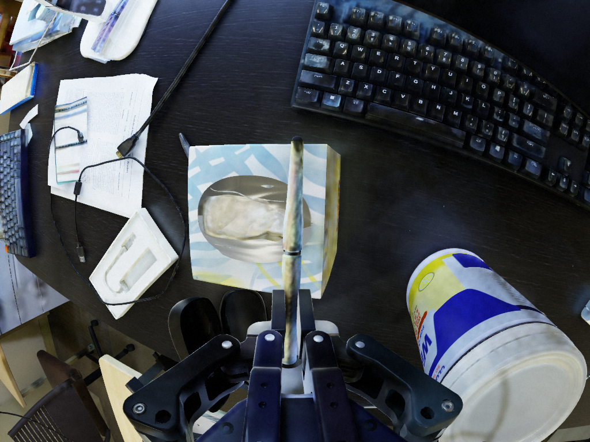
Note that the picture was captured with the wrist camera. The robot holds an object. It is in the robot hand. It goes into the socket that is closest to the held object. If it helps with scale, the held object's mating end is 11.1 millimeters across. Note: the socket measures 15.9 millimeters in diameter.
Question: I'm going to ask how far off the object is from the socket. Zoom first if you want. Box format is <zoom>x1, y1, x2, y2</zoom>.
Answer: <zoom>230, 300, 330, 400</zoom>
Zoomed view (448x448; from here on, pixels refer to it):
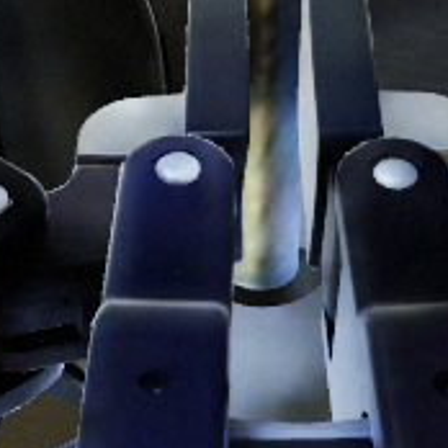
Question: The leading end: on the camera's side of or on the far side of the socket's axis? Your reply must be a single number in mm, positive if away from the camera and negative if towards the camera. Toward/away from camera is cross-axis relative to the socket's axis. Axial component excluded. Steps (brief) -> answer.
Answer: Leading end at [259, 272], socket at [271, 275]
Gap along the axis ≈ 1.1 mm
Pushed straight in, it lands at [260, 278]
Its miss has a component of 0.9 px towards the camera
Scale that way ≈ 3.79 px/mm
Offset = 0.9 / 3.79 = 0.2 mm
So: -0.2
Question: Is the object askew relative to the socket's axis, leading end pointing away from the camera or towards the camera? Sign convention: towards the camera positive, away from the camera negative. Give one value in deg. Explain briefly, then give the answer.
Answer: If it were straight, the object would be seen about 55° from end-on
It's seen about 54° from end-on
Its rear end leans 55 - 54 = 1° towards the camera, so its leading end points away from the camera
So: -1
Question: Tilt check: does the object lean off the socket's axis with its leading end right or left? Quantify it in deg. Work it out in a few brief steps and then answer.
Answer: Leading end at [259, 272]
30 mm back along its center line: [266, 97]
If it were straight, that would be at [228, 98]
The difference has a component of 36.9 px right
At about 7.3 px/mm, that's 36.9 / 7.3 = 5.1 mm
Its rear end leans asin(5.1 / 30) = 10° that way, so its leading end points left
So: 10° left
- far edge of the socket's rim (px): [265, 246]
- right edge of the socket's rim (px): [325, 266]
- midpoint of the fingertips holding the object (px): [270, 14]
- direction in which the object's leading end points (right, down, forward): [-0.04, 0.99, 0.14]
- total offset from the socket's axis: 1.7 mm
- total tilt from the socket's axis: 10°
